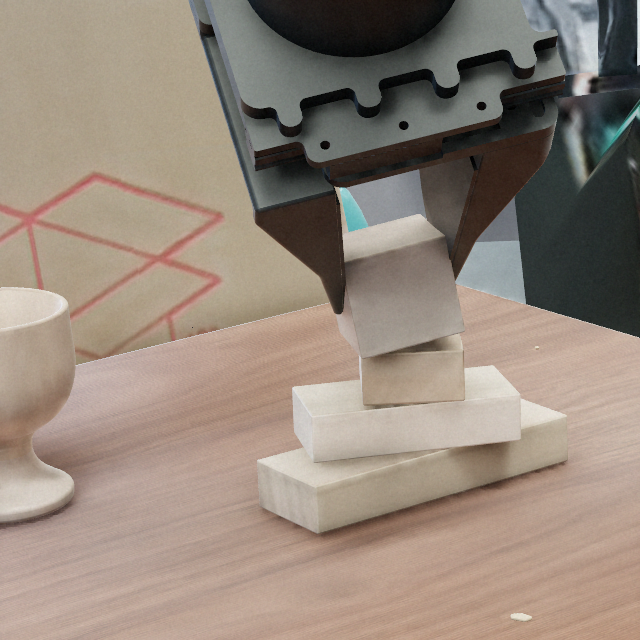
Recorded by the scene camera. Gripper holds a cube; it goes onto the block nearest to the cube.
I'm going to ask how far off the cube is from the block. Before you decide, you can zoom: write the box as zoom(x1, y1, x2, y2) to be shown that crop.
zoom(310, 200, 500, 390)
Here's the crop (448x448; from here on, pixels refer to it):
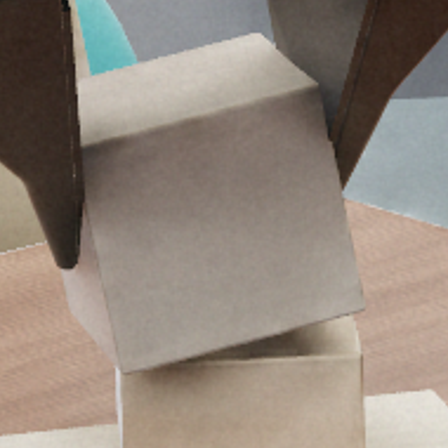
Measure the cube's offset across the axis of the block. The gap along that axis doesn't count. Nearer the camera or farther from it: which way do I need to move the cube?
Farther from it.
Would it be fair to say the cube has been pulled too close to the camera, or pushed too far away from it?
pulled
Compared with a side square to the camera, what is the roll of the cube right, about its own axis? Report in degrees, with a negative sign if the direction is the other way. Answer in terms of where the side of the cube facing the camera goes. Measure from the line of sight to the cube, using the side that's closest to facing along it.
+11
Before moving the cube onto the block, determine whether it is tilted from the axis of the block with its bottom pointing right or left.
Right
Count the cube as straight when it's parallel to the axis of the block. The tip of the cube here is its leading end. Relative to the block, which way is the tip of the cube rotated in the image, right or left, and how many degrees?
Right, 9 degrees
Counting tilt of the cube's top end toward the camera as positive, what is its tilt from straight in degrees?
2°
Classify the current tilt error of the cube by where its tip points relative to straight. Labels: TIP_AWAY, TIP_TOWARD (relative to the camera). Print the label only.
TIP_AWAY
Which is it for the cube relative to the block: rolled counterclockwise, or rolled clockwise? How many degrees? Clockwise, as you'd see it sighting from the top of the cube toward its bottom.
Counterclockwise, 11°
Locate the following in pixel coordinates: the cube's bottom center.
[216, 312]
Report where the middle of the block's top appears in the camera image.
[235, 323]
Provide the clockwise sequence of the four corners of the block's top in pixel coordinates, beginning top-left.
[110, 294], [347, 283], [364, 353], [118, 365]
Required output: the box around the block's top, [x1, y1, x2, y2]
[110, 283, 364, 365]
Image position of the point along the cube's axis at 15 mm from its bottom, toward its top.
[191, 194]
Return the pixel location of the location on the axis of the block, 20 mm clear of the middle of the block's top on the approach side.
[229, 161]
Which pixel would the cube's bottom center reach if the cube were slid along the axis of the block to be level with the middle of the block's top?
[217, 334]
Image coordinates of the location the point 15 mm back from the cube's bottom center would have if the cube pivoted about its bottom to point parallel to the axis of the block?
[211, 191]
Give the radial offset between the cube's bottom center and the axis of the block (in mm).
4.9 mm
